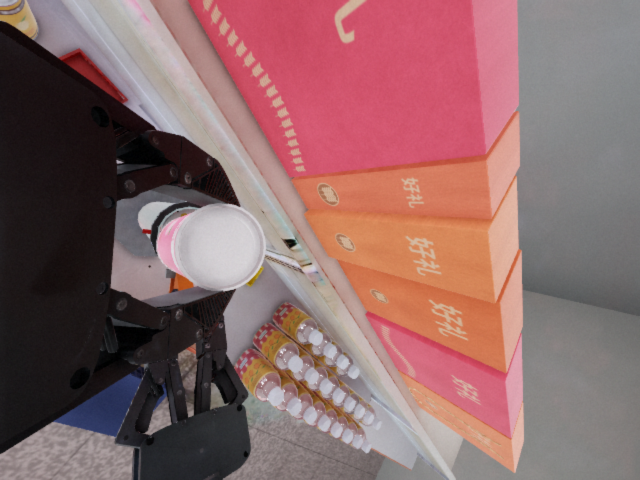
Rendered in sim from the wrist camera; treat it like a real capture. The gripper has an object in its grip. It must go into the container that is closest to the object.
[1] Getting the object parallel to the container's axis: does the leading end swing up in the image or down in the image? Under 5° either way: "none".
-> Up
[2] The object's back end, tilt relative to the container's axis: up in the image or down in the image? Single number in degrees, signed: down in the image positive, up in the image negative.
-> -8
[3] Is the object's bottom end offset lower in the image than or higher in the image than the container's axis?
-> Lower
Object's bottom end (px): [191, 245]
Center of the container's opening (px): [192, 236]
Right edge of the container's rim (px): [221, 233]
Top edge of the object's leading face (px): [187, 215]
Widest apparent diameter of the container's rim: 63 px
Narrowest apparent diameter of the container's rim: 56 px
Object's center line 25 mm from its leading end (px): [197, 245]
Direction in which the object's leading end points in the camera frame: [-0.64, 0.00, 0.77]
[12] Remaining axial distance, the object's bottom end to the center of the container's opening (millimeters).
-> Hard to tell from nearly end-on: about 3 to 35 mm. A look from the side would settle it.
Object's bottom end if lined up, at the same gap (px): [198, 239]
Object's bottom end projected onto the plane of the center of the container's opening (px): [185, 241]
